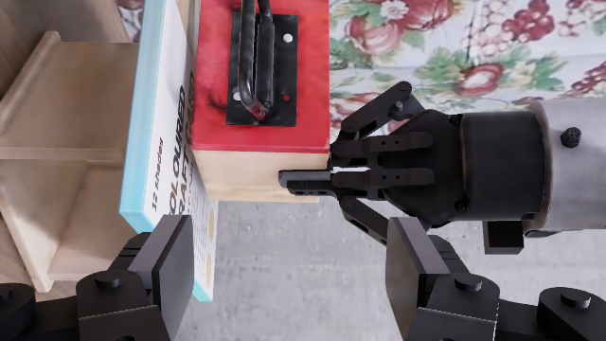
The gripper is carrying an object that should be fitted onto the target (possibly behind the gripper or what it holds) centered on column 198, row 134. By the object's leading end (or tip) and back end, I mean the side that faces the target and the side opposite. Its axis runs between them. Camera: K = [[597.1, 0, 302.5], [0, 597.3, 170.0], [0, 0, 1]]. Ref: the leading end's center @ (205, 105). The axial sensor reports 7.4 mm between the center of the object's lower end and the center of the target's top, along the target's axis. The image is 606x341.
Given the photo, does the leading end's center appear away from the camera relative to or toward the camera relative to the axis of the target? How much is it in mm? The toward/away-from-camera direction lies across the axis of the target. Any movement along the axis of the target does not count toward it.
Unclear from this view: probably between 16.0 mm toward and 5.0 mm away. I'd look again from closer, or from another side.
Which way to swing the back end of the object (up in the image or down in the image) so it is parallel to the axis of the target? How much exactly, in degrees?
Up, 0.9°
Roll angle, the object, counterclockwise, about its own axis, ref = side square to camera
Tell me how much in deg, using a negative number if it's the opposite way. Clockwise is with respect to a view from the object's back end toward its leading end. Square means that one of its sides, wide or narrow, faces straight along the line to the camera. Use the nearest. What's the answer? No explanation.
-26.1
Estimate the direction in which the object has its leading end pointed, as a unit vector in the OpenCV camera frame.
[-1.00, -0.03, -0.04]
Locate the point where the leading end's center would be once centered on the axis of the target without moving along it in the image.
(208, 134)
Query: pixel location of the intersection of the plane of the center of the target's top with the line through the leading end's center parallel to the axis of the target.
(196, 105)
